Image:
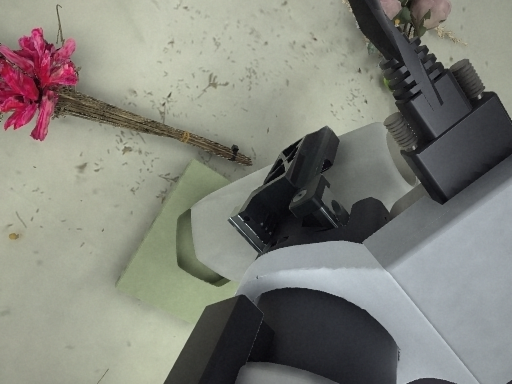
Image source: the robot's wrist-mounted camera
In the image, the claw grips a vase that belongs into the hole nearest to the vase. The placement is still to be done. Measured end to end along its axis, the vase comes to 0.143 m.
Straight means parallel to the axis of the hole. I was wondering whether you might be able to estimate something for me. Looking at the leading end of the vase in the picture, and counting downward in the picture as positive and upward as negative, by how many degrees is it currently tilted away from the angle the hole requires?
+17°

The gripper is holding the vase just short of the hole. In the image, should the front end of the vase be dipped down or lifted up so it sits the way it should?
up

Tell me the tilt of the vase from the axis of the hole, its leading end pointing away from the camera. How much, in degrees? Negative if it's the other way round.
-21

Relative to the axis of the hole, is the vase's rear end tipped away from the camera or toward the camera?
Away
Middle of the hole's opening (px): [218, 239]
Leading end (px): [228, 234]
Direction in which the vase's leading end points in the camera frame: [-0.67, 0.35, 0.65]
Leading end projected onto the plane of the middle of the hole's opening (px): [221, 234]
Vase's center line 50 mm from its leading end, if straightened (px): [251, 234]
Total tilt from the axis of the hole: 27 deg
